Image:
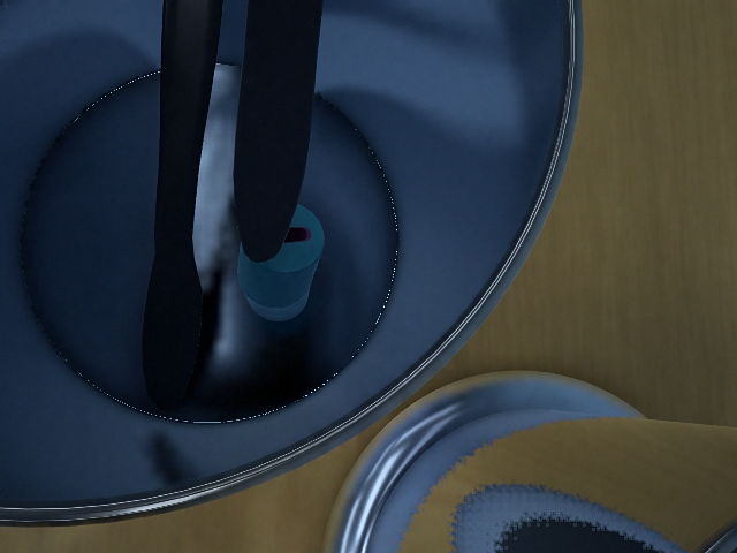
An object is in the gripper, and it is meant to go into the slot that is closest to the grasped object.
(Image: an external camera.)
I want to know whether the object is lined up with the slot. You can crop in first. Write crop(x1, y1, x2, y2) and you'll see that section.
crop(70, 130, 350, 410)
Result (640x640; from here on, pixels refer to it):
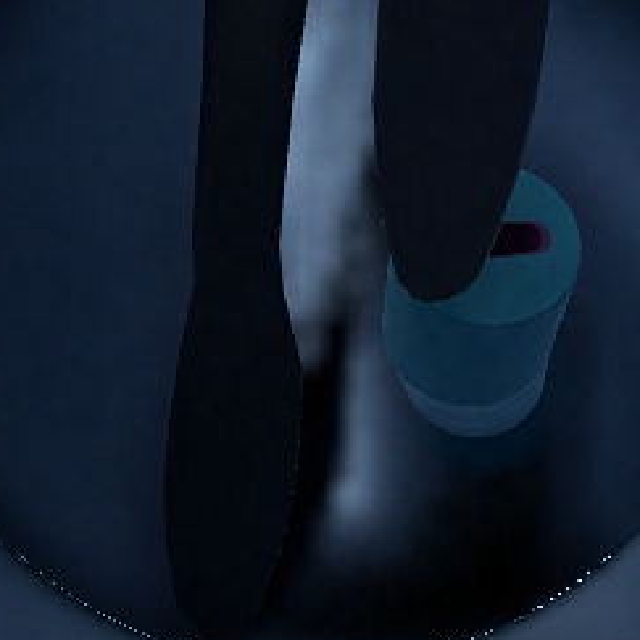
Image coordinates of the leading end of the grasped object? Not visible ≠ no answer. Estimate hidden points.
(437, 289)
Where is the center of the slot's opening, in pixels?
(488, 240)
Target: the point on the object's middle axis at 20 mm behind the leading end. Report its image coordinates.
(447, 172)
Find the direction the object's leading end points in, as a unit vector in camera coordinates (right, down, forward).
[-0.19, 0.48, 0.86]
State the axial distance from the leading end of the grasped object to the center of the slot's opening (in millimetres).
10.3
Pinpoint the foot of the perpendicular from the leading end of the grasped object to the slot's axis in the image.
(499, 191)
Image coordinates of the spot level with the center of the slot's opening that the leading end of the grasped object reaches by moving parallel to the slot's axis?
(429, 334)
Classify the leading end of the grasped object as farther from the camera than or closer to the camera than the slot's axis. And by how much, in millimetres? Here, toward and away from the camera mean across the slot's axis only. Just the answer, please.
12.5 mm closer
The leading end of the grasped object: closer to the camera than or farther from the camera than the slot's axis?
closer
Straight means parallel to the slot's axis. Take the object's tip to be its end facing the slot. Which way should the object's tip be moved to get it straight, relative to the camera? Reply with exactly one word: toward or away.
away
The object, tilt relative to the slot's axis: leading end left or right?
right
